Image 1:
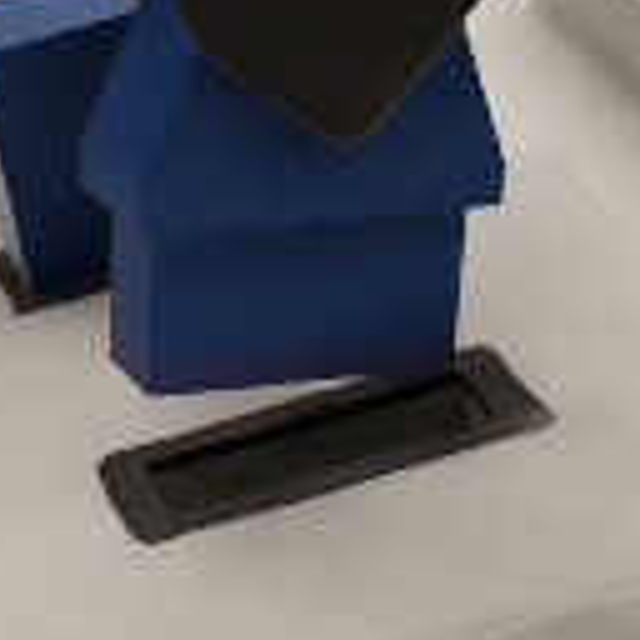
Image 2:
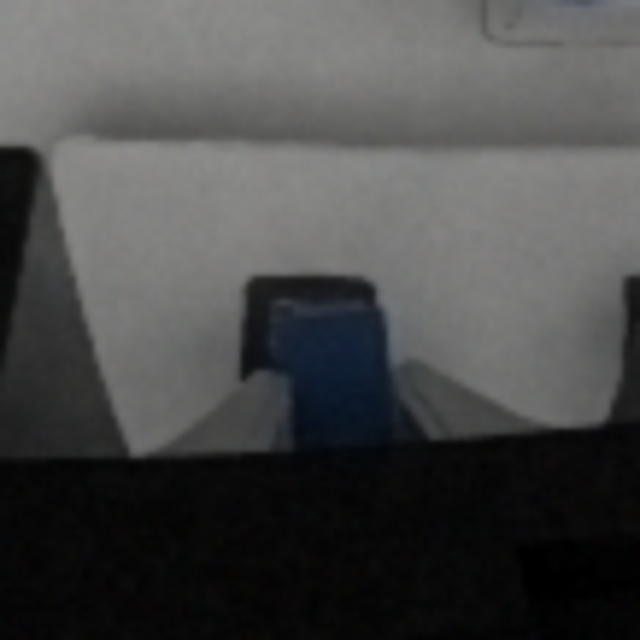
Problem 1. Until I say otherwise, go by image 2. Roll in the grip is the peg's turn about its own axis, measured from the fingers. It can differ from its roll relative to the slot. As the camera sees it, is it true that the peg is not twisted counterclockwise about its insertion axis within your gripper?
No
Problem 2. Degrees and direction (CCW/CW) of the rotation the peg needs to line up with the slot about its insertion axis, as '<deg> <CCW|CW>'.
8 CW
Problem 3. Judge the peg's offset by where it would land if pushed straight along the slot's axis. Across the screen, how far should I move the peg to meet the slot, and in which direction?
3 mm to the left
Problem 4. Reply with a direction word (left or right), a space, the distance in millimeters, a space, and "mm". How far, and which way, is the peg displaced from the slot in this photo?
right 3 mm
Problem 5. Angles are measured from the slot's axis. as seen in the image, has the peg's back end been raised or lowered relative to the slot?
it's been lowered.
